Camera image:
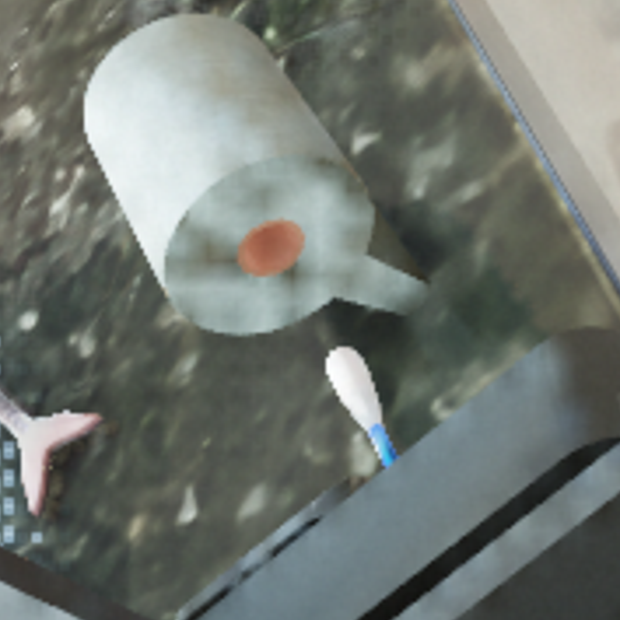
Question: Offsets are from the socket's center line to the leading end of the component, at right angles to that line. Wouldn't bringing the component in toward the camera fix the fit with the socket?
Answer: No

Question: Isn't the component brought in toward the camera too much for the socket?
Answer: Yes

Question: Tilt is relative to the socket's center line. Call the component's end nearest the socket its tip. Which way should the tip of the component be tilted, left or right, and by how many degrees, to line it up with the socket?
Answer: Left, 4.0 degrees

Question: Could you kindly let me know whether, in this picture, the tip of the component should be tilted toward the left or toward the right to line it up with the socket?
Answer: The tip should be tilted toward the left.

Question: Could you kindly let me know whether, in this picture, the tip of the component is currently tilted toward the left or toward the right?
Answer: The tip is tilted toward the right.
